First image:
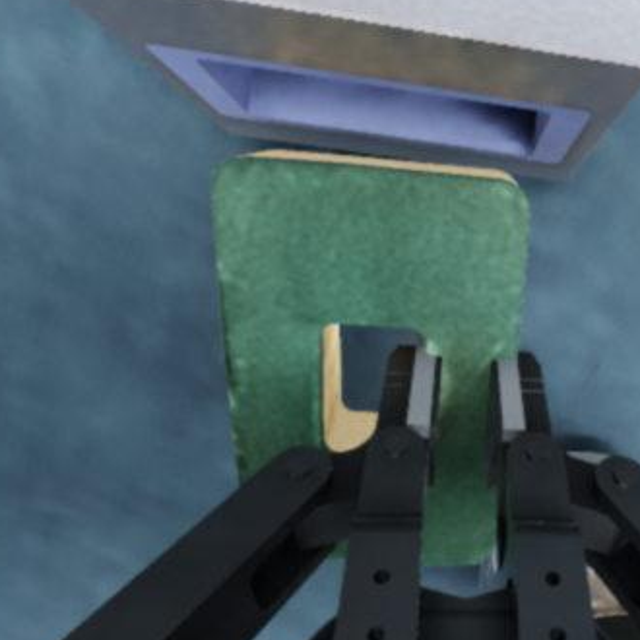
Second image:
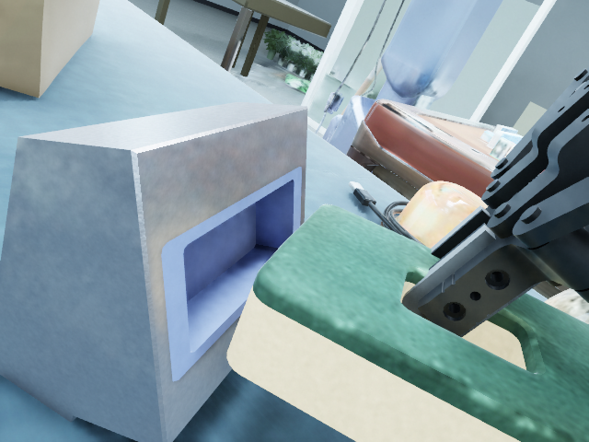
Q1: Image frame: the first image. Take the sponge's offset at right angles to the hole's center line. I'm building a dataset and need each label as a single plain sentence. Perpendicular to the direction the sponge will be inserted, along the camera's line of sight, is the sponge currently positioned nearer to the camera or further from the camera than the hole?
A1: It is positioned further from the camera.

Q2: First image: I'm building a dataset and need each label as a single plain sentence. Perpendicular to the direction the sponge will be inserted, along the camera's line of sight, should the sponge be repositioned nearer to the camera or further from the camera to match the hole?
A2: It should be repositioned nearer to the camera.

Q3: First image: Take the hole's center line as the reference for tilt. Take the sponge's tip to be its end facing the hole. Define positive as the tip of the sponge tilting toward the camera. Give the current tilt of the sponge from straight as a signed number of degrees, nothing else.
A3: 18

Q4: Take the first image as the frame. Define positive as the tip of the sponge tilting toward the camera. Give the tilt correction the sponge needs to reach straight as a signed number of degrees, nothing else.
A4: -18

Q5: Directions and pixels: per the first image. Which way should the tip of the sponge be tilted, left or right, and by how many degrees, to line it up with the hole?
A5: Right, 5 degrees

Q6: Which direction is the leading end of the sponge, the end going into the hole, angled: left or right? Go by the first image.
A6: left
